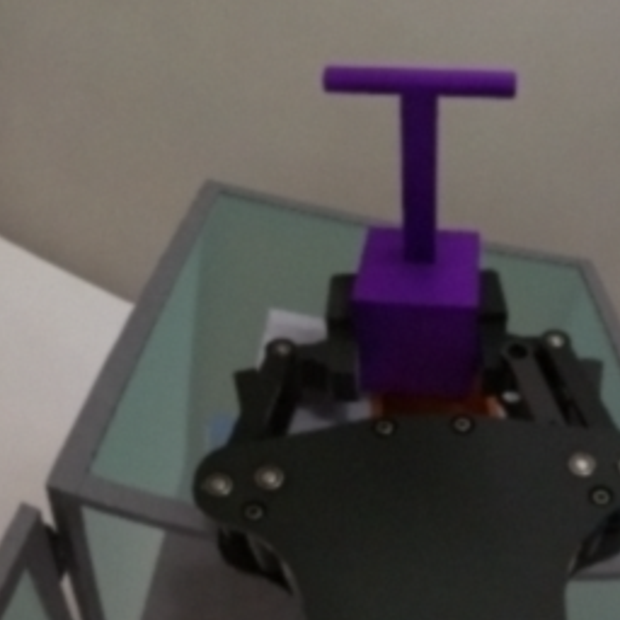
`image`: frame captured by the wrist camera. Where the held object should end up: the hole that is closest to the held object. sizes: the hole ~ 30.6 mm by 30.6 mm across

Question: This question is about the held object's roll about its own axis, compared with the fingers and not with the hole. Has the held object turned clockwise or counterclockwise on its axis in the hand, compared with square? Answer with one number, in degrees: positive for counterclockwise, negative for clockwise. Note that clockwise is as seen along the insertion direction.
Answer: -8
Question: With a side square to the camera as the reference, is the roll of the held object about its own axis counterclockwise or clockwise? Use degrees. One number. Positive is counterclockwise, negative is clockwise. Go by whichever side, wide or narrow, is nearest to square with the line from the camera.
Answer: -5
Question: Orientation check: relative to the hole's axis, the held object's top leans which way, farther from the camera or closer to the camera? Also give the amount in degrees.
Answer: 10° closer
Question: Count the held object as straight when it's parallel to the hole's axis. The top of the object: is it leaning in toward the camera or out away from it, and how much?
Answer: In toward the camera, 10 degrees
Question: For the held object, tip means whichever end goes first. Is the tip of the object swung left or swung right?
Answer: It's swung right.
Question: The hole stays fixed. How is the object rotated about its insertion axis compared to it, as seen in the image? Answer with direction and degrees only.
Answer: clockwise 7 degrees
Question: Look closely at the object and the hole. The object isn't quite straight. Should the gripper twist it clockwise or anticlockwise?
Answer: anticlockwise
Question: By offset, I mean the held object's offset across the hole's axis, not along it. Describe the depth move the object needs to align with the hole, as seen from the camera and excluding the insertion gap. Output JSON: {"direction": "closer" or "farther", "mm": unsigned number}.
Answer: {"direction": "closer", "mm": 5}
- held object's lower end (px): (419,355)
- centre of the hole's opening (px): (435,392)
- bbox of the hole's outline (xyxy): [381, 349, 494, 437]
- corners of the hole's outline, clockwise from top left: (381,349), (480,364), (494,437), (382,424)
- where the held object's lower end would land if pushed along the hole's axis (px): (414,371)
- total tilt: 16°
